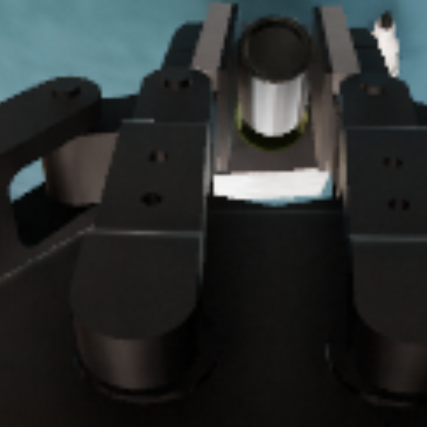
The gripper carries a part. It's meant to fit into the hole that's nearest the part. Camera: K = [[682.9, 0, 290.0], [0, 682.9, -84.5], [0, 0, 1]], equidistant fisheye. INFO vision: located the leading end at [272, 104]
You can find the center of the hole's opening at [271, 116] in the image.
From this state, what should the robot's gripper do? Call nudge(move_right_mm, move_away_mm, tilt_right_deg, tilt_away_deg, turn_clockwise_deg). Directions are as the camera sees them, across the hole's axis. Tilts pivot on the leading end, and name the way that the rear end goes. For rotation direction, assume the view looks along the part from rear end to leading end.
nudge(-0.2, -0.9, 1, 1, 0)
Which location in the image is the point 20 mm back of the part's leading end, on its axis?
[274, 78]
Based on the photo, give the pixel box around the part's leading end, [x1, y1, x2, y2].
[240, 74, 305, 135]
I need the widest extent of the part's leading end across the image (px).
66 px
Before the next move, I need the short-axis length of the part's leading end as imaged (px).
61 px
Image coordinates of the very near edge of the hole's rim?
[269, 149]
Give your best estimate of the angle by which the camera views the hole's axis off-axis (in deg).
17°
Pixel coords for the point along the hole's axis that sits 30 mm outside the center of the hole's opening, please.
[274, 78]
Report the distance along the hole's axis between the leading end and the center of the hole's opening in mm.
Can't tell exactly at this size: roughly 0 to 20 mm. A closer look would help.
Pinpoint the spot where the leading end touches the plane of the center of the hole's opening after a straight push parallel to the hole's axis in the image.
[272, 113]
